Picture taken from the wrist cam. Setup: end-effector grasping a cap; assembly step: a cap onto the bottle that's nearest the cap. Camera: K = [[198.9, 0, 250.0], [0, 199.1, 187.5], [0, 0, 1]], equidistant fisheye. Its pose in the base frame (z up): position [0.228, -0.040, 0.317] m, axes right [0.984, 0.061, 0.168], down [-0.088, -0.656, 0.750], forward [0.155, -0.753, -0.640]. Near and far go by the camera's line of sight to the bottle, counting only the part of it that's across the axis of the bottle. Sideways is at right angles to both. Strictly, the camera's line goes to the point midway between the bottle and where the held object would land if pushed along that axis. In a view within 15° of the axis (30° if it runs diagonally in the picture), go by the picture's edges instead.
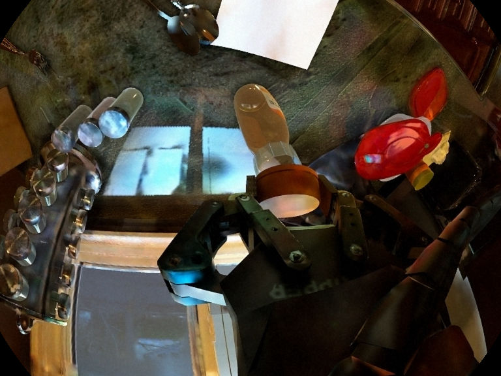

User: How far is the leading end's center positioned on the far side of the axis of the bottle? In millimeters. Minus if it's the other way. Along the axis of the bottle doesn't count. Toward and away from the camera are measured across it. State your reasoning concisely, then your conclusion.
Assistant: Leading end at x=285, y=181, bottle at x=279, y=172
Gap along the axis ≈ 29.9 mm
Pushed straight on, it lands at x=276, y=157
Its miss has a component of 14.4 px nearer to the camera
Scale that way ≈ 0.71 px/mm
Offset = 14.4 / 0.71 = 20.3 mm
=> -20.3
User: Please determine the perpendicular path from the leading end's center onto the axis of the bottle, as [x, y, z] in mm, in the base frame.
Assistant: [6.1, -19.3, 0.0]
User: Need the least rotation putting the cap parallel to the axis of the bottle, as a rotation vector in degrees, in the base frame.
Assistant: [-13, 8, 0]
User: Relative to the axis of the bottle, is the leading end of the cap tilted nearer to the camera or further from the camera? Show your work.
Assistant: Leading end at x=285, y=181
20 mm back along its center line: x=287, y=203
If it were straight, that would be at x=292, y=200
The difference has a component of 2.0 px further from the camera
At about 0.69 px/mm, that's 2.0 / 0.69 = 2.9 mm
Its rear end leans asin(2.9 / 20) = 8° that way, so its leading end points nearer to the camera
=> Nearer
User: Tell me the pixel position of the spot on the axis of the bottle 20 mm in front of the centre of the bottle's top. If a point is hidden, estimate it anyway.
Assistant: x=285, y=187
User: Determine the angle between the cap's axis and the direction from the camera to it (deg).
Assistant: 61°
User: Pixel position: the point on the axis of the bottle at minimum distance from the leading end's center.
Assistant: x=288, y=195
